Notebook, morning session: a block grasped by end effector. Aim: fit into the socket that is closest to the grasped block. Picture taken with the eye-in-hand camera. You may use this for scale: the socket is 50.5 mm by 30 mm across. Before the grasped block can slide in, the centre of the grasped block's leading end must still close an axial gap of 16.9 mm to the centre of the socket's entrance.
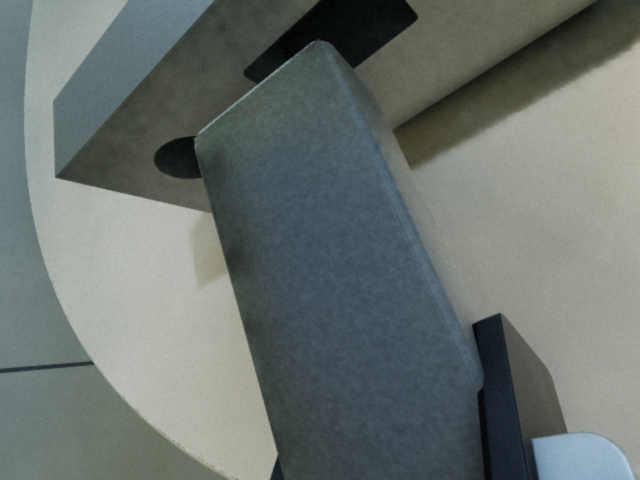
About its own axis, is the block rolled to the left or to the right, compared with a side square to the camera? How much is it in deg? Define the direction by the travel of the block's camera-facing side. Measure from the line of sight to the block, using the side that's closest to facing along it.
23° left
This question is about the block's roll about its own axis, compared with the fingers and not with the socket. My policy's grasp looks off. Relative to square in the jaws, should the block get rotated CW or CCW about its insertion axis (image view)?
CCW
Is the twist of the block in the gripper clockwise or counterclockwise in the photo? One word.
clockwise
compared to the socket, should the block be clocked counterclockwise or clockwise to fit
counterclockwise
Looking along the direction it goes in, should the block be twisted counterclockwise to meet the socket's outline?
Yes.
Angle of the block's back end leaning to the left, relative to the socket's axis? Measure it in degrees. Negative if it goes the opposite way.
-5
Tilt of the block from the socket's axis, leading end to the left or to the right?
left
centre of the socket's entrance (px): (328, 46)
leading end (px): (281, 107)
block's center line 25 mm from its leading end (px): (306, 175)
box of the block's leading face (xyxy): [193, 32, 364, 161]
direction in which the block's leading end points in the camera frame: [-0.32, -0.88, 0.35]
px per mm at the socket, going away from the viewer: 2.4
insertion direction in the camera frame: [-0.24, -0.91, 0.35]
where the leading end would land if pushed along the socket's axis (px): (270, 64)
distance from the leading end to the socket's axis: 19 mm
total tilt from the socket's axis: 5°
